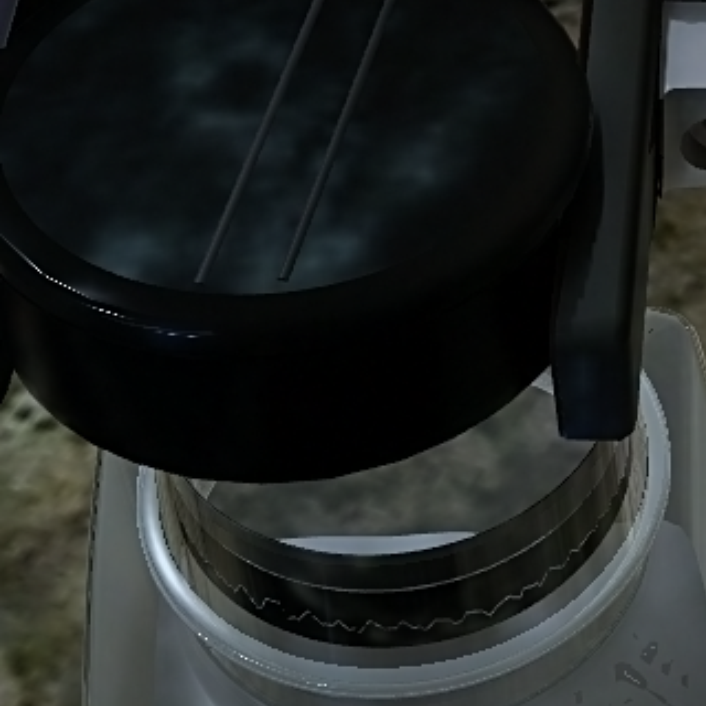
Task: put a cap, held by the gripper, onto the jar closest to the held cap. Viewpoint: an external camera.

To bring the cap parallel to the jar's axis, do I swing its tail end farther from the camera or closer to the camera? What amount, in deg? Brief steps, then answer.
If it were straight, the cap would be seen about 44° from end-on
It's seen about 46° from end-on
Its tail end leans 46 - 44 = 2° farther from the camera, so its bottom points closer to the camera
Answer: Closer, 2°
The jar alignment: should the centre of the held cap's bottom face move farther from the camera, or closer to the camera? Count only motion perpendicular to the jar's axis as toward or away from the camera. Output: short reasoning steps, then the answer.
Bottom at (303, 259), jar at (392, 368)
Gap along the axis ≈ 20.0 mm
Pushed straight on, it lands at (328, 396)
Its miss has a component of 16.5 px closer to the camera
Scale that way ≈ 7.58 px/mm
Offset = 16.5 / 7.58 = 2.2 mm
Answer: Farther
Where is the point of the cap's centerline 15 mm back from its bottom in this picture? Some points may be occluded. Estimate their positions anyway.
(283, 140)
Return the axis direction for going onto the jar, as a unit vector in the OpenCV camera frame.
[-0.04, 0.70, 0.72]
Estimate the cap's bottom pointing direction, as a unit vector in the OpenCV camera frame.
[-0.05, 0.72, 0.69]
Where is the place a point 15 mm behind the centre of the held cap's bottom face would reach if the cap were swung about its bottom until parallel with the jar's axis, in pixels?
(281, 144)
